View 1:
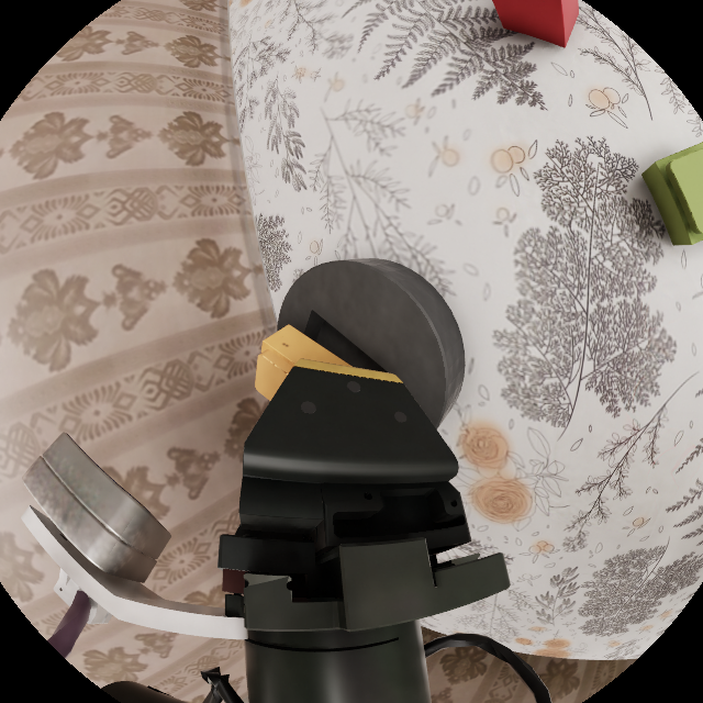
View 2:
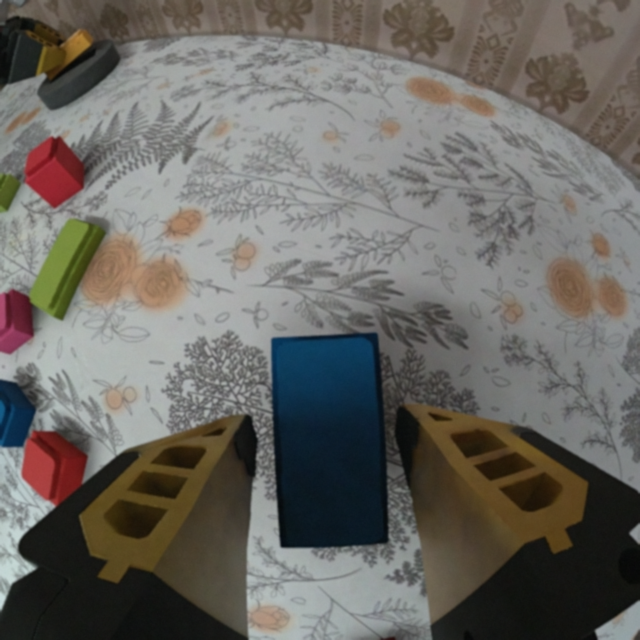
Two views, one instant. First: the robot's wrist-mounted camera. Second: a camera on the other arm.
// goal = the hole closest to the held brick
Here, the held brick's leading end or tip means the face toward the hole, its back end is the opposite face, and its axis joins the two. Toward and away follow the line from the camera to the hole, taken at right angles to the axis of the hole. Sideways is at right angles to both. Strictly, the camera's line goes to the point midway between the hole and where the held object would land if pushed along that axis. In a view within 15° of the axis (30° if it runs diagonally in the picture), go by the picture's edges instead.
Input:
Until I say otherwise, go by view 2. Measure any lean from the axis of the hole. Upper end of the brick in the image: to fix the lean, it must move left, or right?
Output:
right

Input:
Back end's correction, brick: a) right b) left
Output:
a

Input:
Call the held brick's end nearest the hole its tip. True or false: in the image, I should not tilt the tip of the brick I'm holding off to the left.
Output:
False

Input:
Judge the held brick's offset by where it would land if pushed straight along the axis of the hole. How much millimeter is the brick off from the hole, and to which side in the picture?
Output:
3 mm to the right

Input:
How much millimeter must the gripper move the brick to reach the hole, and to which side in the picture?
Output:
3 mm to the left

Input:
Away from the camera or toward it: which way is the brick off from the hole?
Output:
away

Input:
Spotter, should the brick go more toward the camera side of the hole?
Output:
Yes
